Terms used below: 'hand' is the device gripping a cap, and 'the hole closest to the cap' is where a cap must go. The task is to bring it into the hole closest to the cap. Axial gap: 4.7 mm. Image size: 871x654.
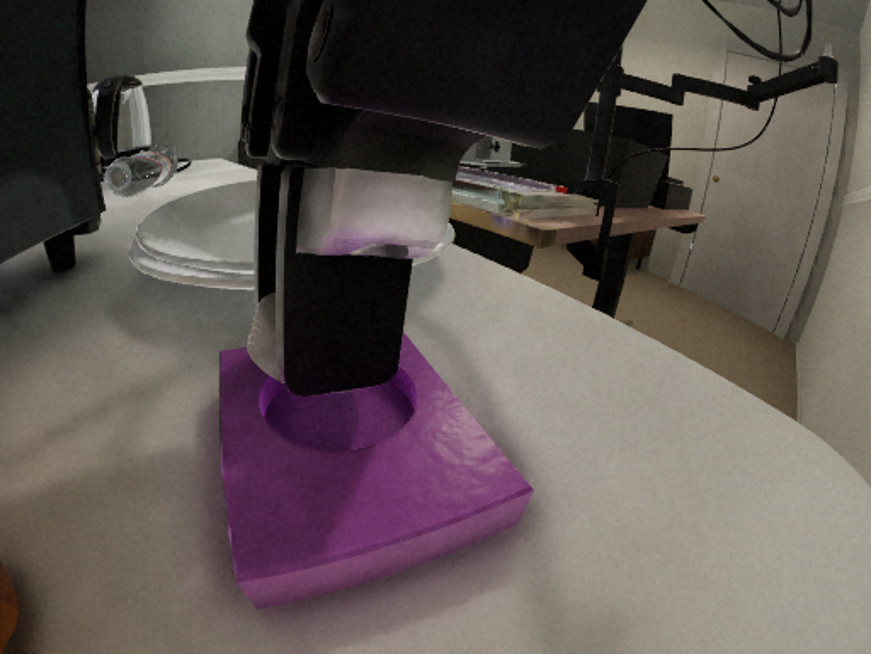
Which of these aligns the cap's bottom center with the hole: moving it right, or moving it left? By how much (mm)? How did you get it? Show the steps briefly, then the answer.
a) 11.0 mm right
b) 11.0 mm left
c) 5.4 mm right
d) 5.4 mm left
Bottom at (310, 356), hole at (337, 392)
Gap along the axis ≈ 4.7 mm
Pushed straight in, it lands at (312, 373)
Its miss has a component of 24.2 px left
Scale that way ≈ 4.49 px/mm
Offset = 24.2 / 4.49 = 5.4 mm
Answer: c
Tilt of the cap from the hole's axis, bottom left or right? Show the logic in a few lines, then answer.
Bottom at (310, 356)
10 mm back along its center line: (321, 315)
If it were straight, that would be at (307, 315)
The difference has a component of 13.4 px right
At about 4.71 px/mm, that's 13.4 / 4.71 = 2.8 mm
Its tail end leans asin(2.8 / 10) = 16° that way, so its bottom points left
Answer: Left
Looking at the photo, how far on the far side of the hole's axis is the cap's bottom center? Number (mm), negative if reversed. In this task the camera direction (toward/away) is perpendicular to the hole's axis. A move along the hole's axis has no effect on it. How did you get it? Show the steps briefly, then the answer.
Bottom at (310, 356), hole at (337, 392)
Gap along the axis ≈ 4.7 mm
Pushed straight in, it lands at (312, 373)
Its miss has a component of 20.3 px to the far side
Scale that way ≈ 2.74 px/mm
Offset = 20.3 / 2.74 = 7.4 mm
Answer: 7.4
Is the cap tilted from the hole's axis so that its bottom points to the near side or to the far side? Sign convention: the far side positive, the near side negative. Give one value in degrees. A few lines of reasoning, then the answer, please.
Bottom at (310, 356)
10 mm back along its center line: (321, 315)
If it were straight, that would be at (307, 315)
The difference has a component of 1.8 px to the far side
At about 2.19 px/mm, that's 1.8 / 2.19 = 0.8 mm
Its tail end leans asin(0.8 / 10) = 5° that way, so its bottom points to the near side
Answer: -5
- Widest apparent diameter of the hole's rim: 157 px
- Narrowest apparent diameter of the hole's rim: 101 px
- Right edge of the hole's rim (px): (415, 385)
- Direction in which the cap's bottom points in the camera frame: [-0.34, 0.89, 0.30]
